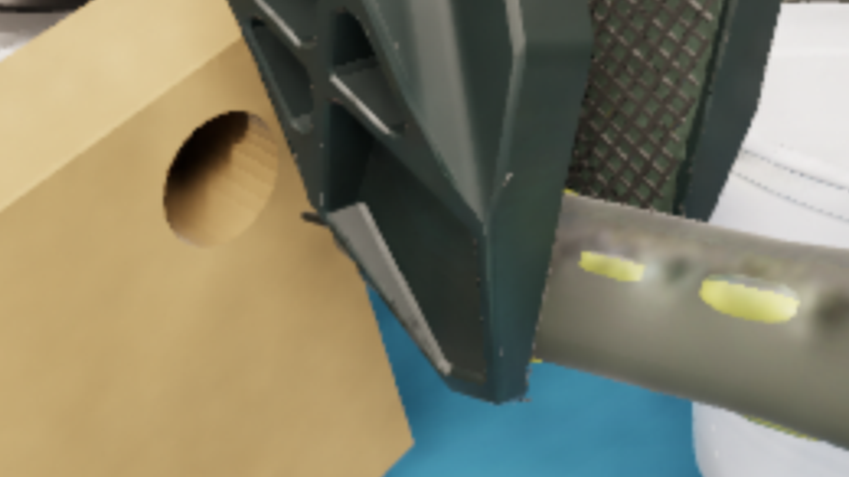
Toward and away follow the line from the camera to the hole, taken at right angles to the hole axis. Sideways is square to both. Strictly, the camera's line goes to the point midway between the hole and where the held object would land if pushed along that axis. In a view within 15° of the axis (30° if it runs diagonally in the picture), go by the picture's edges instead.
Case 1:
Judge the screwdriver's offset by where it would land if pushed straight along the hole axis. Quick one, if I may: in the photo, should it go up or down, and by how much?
Down, 1.0 mm
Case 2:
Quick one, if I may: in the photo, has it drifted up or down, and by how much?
Up, 1.0 mm
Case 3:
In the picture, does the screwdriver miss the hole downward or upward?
It misses upward in the picture.
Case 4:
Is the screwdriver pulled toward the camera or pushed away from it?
pushed
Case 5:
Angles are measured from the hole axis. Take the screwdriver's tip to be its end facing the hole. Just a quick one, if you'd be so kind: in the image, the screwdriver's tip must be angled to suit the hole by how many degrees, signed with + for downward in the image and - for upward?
-11°
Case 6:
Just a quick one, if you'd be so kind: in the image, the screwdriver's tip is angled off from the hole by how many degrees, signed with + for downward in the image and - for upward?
+11°
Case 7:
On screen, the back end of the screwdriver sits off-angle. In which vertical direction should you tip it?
Down
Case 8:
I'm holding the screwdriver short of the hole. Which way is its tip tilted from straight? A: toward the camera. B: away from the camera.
B
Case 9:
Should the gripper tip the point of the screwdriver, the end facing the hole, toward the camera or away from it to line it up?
Toward the camera
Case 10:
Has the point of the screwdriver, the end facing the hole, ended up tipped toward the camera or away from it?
Away from it
